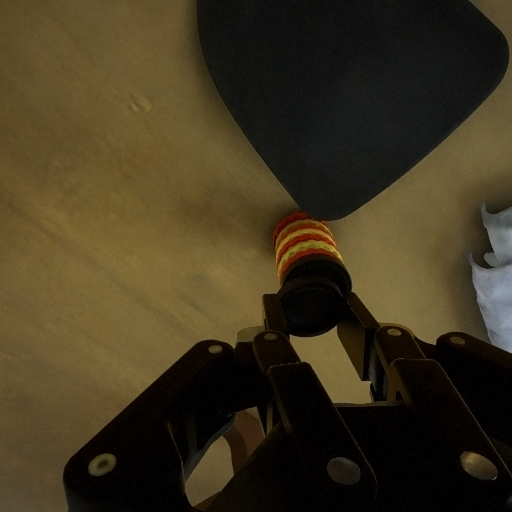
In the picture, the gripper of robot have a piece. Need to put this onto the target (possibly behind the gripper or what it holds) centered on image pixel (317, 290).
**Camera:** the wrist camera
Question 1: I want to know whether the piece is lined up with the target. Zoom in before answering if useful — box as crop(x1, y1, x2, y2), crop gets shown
crop(210, 210, 380, 380)
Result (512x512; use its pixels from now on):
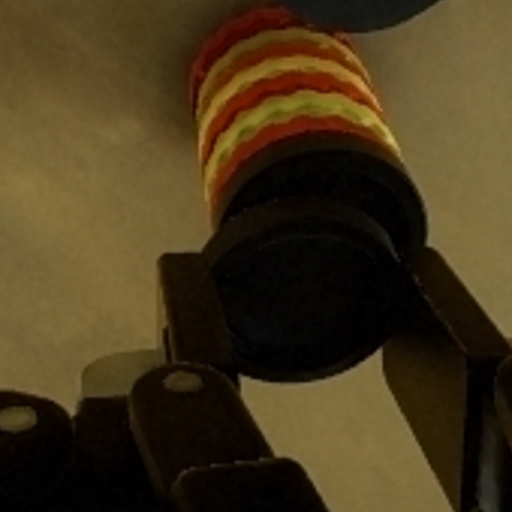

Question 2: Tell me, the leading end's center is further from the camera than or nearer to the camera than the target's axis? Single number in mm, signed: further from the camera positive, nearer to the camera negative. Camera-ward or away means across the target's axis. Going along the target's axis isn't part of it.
3

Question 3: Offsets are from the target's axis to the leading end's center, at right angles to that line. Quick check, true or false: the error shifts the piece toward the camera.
False

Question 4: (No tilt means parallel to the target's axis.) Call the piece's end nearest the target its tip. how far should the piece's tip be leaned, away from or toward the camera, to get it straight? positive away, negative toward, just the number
+3°

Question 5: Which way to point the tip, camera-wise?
Away from the camera.

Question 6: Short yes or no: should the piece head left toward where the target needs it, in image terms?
No

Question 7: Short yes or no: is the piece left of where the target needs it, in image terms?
Yes

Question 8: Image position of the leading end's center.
(293, 279)

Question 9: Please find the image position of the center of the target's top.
(322, 243)

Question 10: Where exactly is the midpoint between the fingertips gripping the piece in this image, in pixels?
(293, 307)

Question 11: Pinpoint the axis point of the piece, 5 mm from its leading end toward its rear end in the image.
(299, 300)

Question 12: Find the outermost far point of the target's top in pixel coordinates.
(345, 324)

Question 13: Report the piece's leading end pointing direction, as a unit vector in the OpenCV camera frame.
[-0.06, -0.53, 0.85]

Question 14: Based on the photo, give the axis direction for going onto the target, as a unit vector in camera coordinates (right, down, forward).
[-0.04, -0.48, 0.87]

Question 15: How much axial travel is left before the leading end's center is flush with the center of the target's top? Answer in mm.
2 mm

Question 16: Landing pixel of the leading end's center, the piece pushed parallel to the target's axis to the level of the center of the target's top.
(291, 270)

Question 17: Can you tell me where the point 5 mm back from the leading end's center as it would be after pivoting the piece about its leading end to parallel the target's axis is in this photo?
(299, 299)
